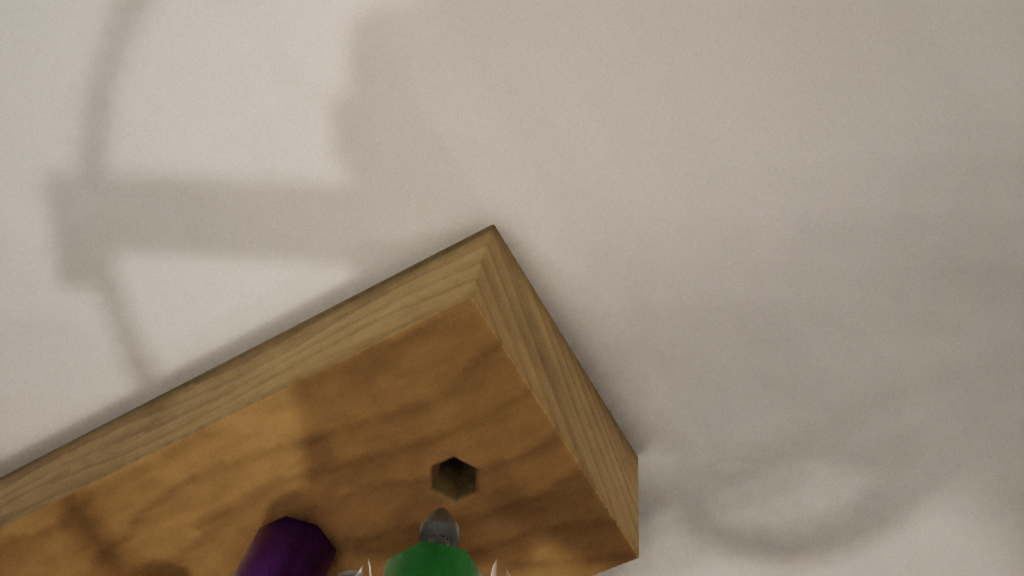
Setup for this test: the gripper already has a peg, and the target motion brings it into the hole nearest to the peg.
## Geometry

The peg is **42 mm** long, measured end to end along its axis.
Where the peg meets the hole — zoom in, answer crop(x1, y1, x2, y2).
crop(310, 306, 580, 576)
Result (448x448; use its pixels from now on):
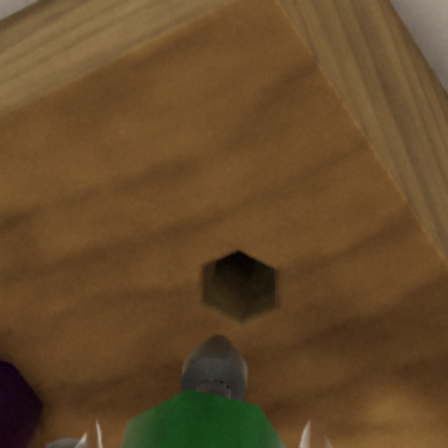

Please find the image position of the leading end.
(218, 343)

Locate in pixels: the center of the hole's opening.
(239, 288)

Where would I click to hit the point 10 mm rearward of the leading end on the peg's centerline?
(209, 417)

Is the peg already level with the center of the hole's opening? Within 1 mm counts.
No

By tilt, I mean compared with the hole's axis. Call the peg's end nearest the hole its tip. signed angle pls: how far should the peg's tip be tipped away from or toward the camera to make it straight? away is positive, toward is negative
-9°

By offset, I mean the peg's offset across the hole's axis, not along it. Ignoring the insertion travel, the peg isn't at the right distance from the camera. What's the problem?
It's too close to the camera.

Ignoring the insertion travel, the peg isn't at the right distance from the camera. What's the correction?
Move it farther from the camera.

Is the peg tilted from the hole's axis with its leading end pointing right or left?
Left

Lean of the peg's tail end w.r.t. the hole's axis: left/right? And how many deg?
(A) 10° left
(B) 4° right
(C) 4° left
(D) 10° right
B

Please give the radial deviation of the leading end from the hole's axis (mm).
2.9

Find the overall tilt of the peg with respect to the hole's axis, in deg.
10
